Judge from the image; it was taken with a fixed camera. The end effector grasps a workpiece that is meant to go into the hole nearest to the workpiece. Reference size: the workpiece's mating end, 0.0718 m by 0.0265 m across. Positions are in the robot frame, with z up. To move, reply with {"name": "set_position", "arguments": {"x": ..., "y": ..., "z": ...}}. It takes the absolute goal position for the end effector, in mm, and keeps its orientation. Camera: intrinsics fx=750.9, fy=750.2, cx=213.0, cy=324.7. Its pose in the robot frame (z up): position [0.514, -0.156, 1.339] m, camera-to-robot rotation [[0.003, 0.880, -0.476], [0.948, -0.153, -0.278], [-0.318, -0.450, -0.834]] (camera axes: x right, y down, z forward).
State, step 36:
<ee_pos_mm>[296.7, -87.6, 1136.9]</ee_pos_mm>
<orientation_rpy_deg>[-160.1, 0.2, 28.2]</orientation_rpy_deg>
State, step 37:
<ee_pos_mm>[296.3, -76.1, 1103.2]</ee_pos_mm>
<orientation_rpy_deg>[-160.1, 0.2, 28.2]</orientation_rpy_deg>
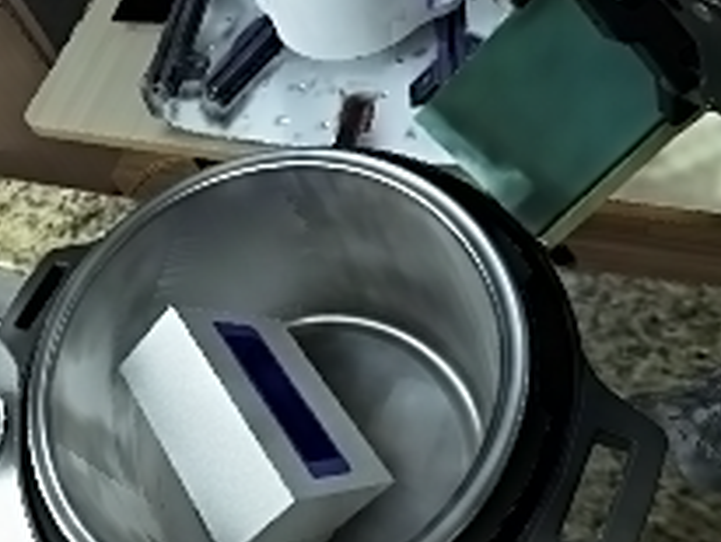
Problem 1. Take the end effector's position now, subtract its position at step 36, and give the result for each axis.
[-0.4, 11.5, -33.7]
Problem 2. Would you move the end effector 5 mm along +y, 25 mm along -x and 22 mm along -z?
{"name": "set_position", "arguments": {"x": 271.3, "y": -71.1, "z": 1081.2}}
